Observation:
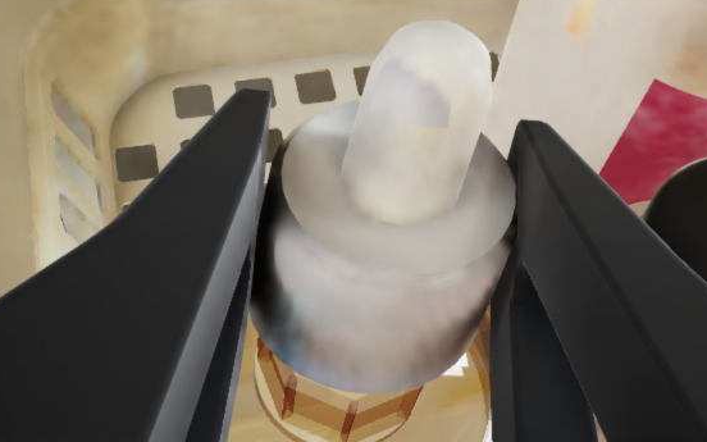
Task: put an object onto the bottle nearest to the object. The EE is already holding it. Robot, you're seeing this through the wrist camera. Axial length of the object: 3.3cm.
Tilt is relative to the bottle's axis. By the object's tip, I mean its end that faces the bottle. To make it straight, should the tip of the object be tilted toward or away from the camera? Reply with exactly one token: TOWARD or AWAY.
AWAY
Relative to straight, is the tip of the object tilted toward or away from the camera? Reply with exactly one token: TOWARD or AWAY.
TOWARD
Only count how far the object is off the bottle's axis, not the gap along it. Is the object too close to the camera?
No.
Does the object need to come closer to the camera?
Yes.
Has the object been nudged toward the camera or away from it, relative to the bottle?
Away from it
